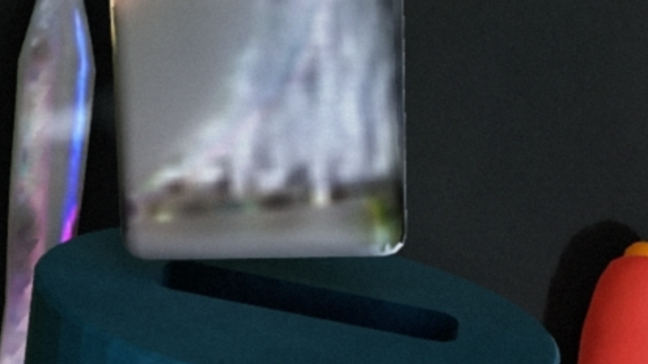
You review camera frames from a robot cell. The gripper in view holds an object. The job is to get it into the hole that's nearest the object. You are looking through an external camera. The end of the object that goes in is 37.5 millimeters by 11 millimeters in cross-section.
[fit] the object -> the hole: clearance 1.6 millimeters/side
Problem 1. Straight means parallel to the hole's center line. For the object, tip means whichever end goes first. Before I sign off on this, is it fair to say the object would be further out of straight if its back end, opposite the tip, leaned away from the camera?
Yes
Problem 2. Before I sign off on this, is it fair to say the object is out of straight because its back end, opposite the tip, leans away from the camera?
Yes
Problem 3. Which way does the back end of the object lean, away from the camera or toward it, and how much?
Away from the camera, 16.0 degrees.
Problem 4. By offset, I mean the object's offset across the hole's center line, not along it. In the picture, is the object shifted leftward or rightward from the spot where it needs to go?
It's shifted leftward.
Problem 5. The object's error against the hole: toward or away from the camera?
Away
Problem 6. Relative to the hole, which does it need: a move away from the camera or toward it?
toward
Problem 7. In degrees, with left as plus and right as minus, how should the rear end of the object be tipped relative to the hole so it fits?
-10.9°
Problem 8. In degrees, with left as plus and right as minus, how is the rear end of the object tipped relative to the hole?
+10.9°
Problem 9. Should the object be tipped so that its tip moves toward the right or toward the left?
Its tip should move toward the left.
